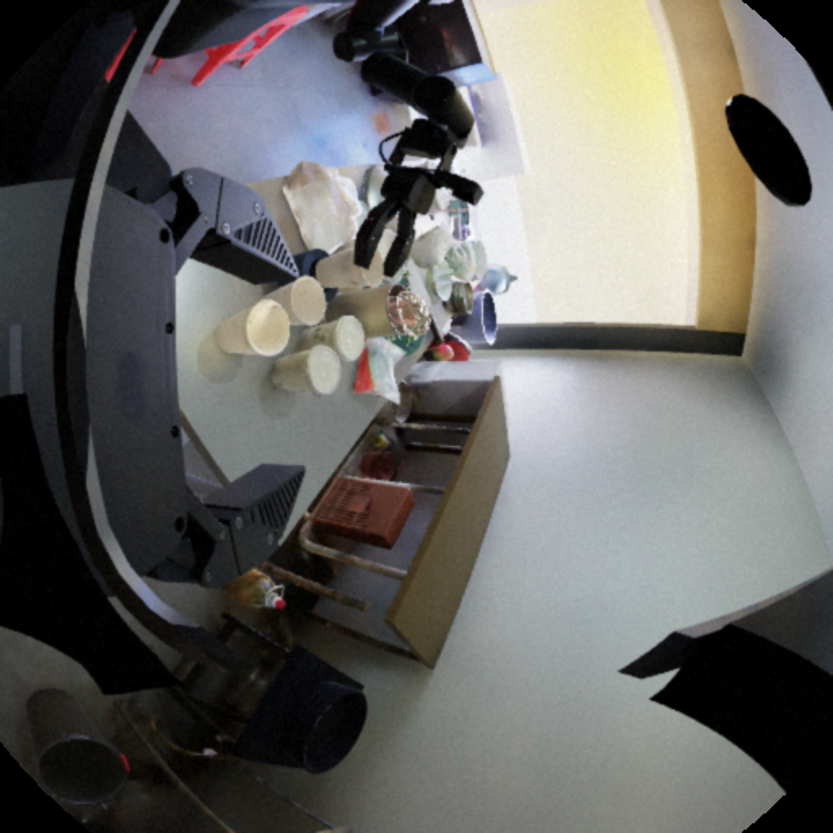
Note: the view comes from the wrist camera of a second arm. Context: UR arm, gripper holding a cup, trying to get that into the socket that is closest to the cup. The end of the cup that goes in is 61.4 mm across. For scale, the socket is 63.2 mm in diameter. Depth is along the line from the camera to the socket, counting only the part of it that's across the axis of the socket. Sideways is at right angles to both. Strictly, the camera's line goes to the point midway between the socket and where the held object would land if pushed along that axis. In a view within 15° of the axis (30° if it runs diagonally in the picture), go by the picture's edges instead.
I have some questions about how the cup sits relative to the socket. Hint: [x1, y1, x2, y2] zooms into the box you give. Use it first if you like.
[250, 180, 420, 350]
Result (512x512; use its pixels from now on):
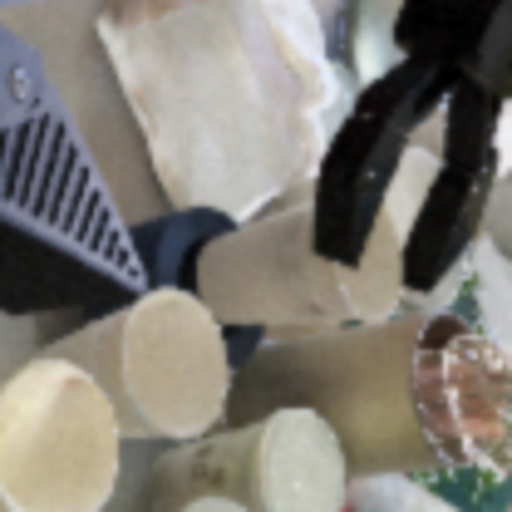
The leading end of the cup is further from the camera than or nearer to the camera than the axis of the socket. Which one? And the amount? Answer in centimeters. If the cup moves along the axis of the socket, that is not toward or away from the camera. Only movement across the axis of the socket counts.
Hard to tell from this view: somewhere between 0.1 cm further and 2.1 cm further. A closer look or another angle would help.
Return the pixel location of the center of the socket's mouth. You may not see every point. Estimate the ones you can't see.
[214, 288]
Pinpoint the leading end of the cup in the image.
[223, 281]
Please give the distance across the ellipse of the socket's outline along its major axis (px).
104 px
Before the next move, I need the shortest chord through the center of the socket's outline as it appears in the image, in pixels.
68 px
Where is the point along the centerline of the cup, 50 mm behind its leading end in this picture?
[292, 266]
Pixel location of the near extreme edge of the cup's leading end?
[197, 287]
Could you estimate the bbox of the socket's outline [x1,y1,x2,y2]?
[178, 236, 248, 339]
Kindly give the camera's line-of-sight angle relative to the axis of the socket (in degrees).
50.0 degrees
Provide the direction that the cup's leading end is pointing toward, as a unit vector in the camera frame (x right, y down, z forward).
[-0.92, -0.03, 0.39]
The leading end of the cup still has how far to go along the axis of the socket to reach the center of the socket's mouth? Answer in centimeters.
Can't tell exactly at this size: about 0 to 1.6 cm. A closer look would help.
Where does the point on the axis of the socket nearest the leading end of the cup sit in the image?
[218, 287]
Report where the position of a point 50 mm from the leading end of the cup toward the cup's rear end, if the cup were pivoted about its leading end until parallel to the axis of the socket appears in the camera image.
[289, 265]
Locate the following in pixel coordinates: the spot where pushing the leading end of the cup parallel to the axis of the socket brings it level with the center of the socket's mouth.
[219, 282]
